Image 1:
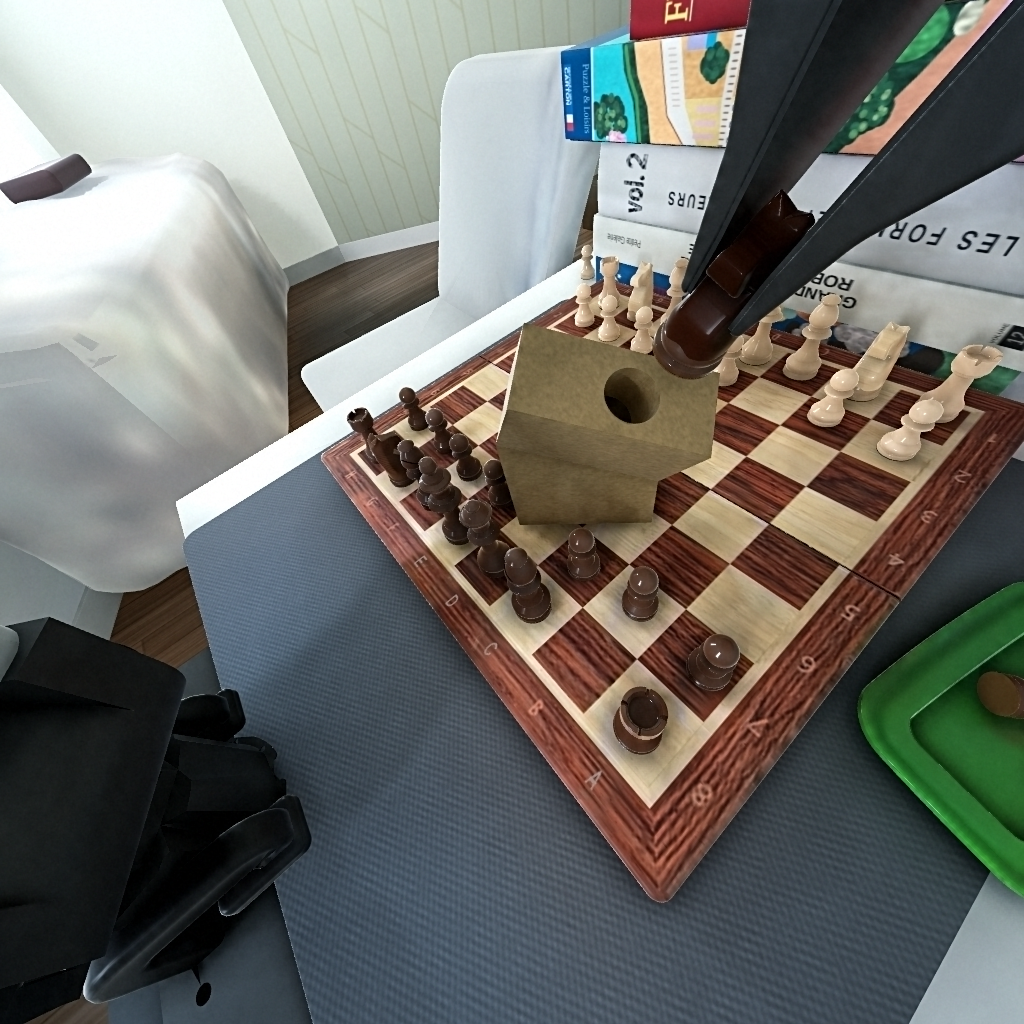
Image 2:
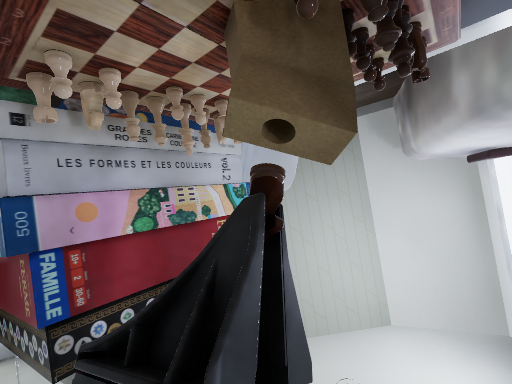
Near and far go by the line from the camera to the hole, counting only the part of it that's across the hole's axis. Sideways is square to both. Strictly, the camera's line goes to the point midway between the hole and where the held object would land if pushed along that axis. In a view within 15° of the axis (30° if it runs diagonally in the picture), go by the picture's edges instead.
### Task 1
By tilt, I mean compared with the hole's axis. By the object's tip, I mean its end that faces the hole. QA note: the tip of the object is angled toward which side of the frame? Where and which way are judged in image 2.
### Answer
Left
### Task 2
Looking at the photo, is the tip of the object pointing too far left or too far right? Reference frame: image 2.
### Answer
It's pointing too far left.
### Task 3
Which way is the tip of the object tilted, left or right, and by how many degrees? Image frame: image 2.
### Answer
Left, 5 degrees
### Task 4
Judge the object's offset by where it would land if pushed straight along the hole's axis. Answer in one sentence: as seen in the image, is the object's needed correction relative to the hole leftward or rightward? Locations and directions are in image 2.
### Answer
Its needed correction is rightward.
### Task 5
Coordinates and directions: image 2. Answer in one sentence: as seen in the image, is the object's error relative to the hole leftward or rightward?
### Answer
Its error is leftward.
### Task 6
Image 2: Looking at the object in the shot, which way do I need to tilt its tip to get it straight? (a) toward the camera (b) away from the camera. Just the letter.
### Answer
b
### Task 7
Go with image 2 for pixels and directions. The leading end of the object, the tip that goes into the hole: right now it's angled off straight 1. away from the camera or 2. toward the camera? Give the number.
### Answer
2
